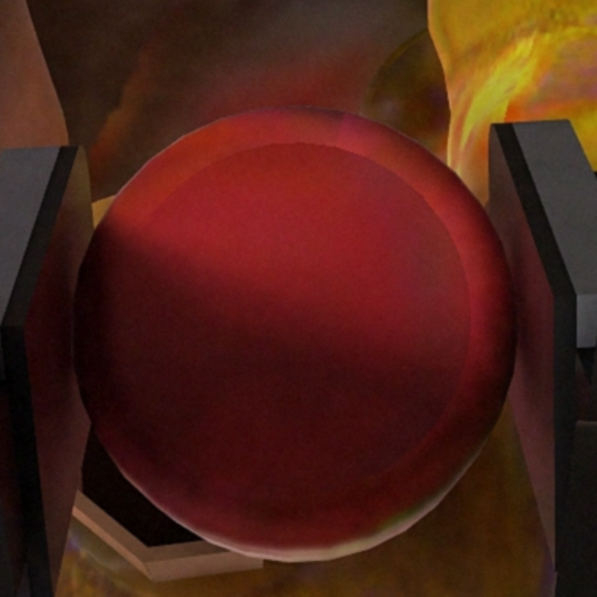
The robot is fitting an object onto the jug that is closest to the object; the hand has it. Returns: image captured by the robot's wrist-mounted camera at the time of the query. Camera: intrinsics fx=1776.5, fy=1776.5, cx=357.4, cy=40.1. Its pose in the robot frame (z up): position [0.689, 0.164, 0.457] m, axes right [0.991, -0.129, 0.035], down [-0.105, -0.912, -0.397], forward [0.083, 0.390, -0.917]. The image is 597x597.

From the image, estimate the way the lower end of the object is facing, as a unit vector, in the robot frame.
[0.02, 0.08, -1.00]

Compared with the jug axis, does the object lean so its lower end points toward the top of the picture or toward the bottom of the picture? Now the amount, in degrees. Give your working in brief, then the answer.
Lower end at (298, 356)
20 mm back along its center line: (296, 318)
If it were straight, that would be at (300, 297)
The difference has a component of 20.6 px toward the bottom of the picture
At about 12.29 px/mm, that's 20.6 / 12.29 = 1.7 mm
Its tail end leans asin(1.7 / 20) = 5° that way, so its lower end points toward the top of the picture
Final answer: 5° up

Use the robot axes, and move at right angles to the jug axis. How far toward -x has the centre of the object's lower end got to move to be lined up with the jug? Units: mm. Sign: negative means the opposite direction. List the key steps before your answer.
Move to the right ≈ -11.0 mm, along [0.99, -0.13, 0.00]
Move toward the bottom of the picture ≈ 0.6 mm, along [-0.13, -0.99, 0.00]
x: -11.0 × 0.99 + 0.6 × -0.13 = -11.0 mm
Final answer: 11.0

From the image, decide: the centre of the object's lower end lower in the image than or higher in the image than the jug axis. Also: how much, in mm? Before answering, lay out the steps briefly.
Lower end at (298, 356), jug at (189, 412)
Gap along the axis ≈ 22.5 mm
Pushed straight on, it lands at (297, 408)
Its miss has a component of 5.5 px toward the top of the picture
Scale that way ≈ 9.86 px/mm
Offset = 5.5 / 9.86 = 0.6 mm
Final answer: 0.6 mm higher

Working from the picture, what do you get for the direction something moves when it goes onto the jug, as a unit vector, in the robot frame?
[0.00, 0.00, -1.00]

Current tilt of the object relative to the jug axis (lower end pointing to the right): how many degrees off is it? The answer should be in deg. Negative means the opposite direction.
1

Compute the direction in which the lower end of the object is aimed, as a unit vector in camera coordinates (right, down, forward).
[-0.02, 0.32, 0.95]

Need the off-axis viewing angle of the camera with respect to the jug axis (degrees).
12
